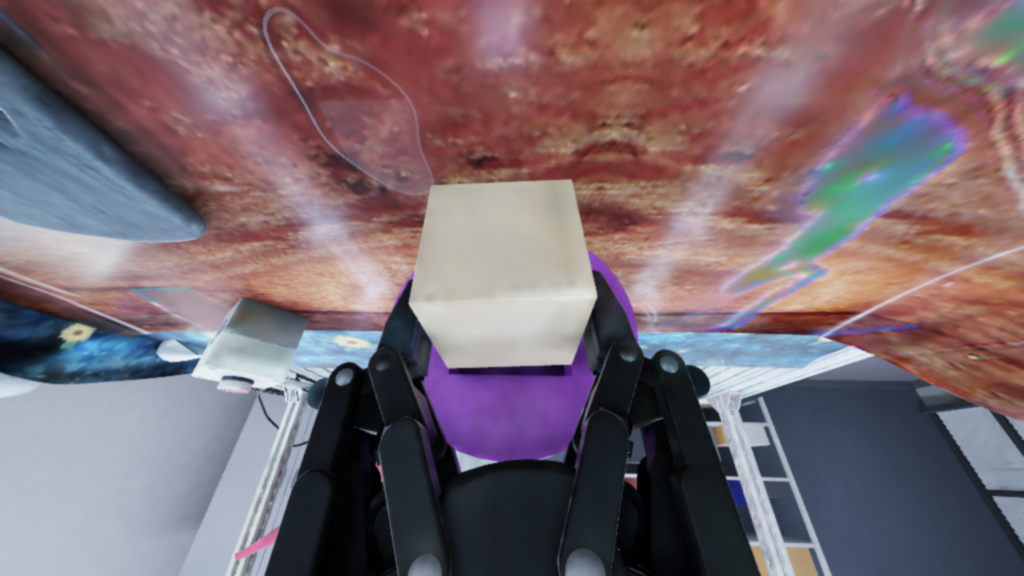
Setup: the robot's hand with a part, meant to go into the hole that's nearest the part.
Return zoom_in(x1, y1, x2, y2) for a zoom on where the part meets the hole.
zoom_in(340, 160, 620, 440)
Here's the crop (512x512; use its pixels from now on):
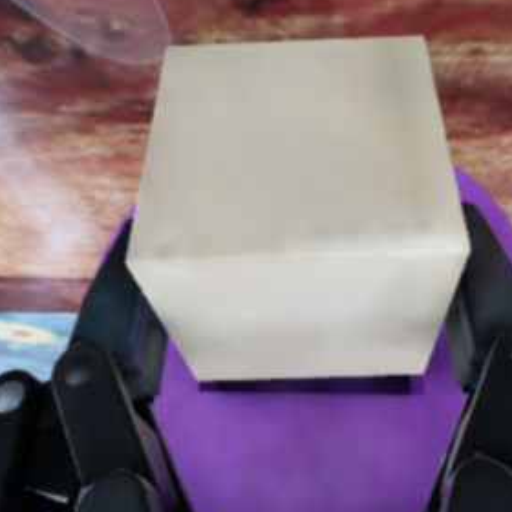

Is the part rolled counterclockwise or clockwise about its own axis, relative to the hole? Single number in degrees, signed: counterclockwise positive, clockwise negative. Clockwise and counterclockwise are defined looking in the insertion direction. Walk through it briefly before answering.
Across its leading end, its midline runs from (205, 283) to (410, 276)
Matched to the hole, that would run from (206, 279) to (410, 280)
So it's rolled about 3° counterclockwise
Answer: 3

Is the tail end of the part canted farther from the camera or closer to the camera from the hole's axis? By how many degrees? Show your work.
Leading end at (307, 279)
50 mm back along its center line: (298, 166)
If it were straight, that would be at (299, 176)
The difference has a component of 10.4 px farther from the camera
At about 3.7 px/mm, that's 10.4 / 3.7 = 2.8 mm
Its tail end leans asin(2.8 / 50) = 3° that way, so its leading end points closer to the camera
Answer: farther, 3°

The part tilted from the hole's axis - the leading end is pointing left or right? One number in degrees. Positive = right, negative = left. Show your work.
Leading end at (307, 279)
50 mm back along its center line: (298, 166)
If it were straight, that would be at (299, 176)
The difference has a component of 0.3 px left
At about 4.64 px/mm, that's 0.3 / 4.64 = 0.1 mm
Its tail end leans asin(0.1 / 50) = 0° that way
Answer: 0

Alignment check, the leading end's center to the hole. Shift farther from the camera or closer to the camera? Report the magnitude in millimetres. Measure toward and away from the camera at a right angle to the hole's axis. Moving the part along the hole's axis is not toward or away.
farther, 0.6 mm

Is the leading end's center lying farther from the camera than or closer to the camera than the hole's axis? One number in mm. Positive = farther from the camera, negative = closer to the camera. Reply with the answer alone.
-0.6

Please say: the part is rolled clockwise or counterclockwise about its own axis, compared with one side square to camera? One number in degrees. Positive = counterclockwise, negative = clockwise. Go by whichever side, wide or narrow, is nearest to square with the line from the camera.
-3
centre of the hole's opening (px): (312, 291)
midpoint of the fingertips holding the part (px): (303, 210)
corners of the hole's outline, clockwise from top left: (221, 205), (409, 206), (425, 395), (196, 392)
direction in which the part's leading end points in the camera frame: [0.03, 0.56, 0.83]
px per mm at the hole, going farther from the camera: 3.0
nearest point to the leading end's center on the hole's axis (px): (311, 277)
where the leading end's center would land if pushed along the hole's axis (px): (308, 292)
